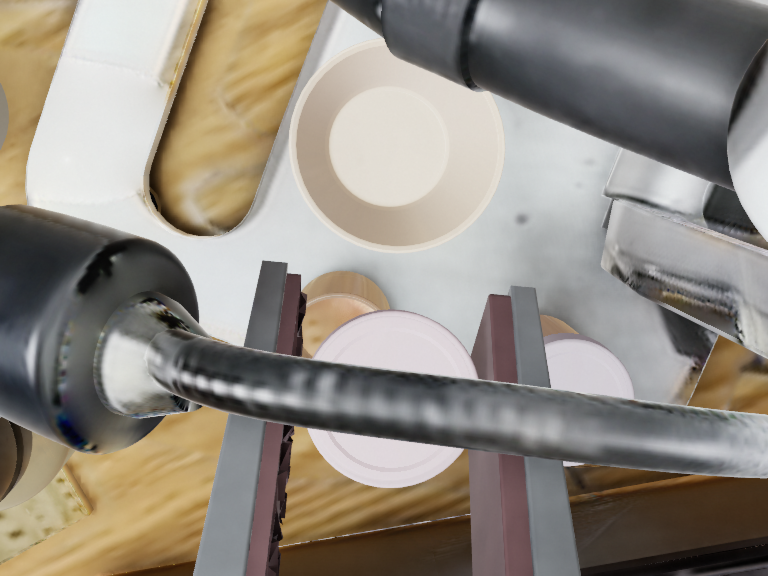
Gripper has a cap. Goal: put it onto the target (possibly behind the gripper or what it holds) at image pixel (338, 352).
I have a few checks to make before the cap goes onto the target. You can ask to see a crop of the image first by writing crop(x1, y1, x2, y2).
crop(170, 110, 570, 510)
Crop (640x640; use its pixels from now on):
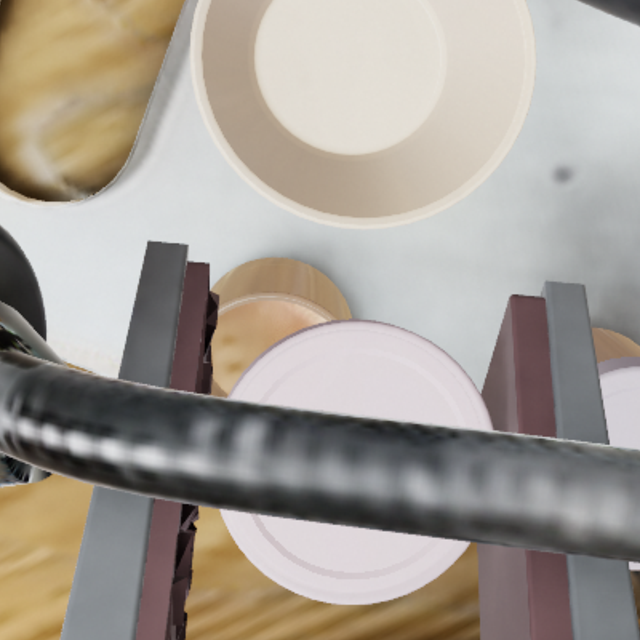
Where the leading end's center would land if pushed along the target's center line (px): x=337, y=362
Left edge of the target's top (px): x=171, y=388
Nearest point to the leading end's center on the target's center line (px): x=262, y=487
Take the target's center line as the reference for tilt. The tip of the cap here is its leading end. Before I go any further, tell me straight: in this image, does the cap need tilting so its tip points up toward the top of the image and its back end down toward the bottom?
Yes
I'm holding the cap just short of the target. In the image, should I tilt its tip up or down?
Up
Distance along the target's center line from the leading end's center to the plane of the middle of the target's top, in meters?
Hard to tell when looking along the axis: about 0.0250 to 0.0430 m. A side view would settle it.
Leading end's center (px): x=351, y=456
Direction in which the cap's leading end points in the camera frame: [-0.05, 0.00, 1.00]
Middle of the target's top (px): x=269, y=387
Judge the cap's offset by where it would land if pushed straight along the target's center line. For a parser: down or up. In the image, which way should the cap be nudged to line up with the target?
down
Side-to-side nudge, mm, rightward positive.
-7.6 mm
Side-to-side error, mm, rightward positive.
7.6 mm
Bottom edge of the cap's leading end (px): x=352, y=594
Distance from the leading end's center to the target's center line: 0.0080 m
